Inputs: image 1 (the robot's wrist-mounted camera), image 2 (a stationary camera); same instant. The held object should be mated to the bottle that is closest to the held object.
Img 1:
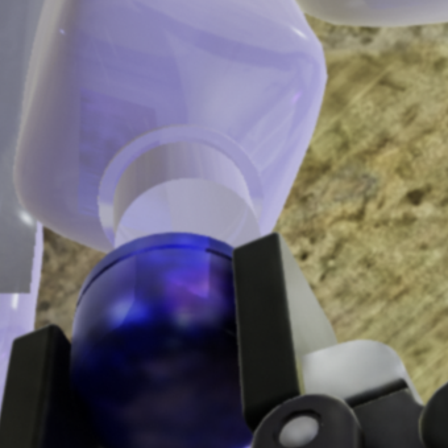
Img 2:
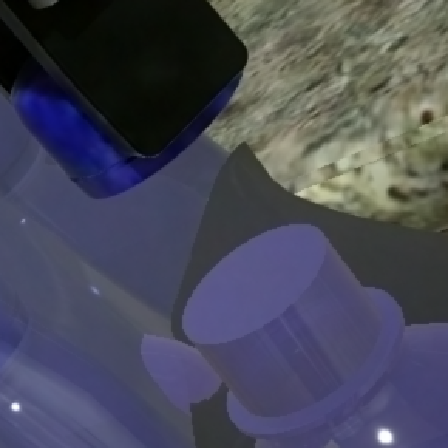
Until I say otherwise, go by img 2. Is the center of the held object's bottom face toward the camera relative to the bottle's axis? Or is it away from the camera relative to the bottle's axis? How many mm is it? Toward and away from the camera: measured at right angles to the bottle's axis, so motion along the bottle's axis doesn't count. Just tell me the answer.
Away, 3.4 mm
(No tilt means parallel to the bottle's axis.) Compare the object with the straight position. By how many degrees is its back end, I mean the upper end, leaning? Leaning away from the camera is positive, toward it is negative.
+4°
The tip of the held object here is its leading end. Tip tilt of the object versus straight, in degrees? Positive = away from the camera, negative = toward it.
-4°
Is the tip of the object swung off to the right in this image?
Yes.
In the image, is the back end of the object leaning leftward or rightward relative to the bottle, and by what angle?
Leftward, 4°
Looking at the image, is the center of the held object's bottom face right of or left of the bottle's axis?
Right
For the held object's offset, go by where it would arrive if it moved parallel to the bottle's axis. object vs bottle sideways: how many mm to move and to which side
3.5 mm, left
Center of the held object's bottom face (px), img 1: (175, 317)
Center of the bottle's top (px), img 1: (188, 245)
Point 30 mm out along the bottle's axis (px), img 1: (202, 338)
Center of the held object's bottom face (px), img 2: (162, 125)
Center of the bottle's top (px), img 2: (252, 282)
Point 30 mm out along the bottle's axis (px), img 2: (141, 137)
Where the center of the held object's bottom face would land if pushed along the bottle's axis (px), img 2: (265, 260)
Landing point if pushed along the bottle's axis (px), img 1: (165, 231)
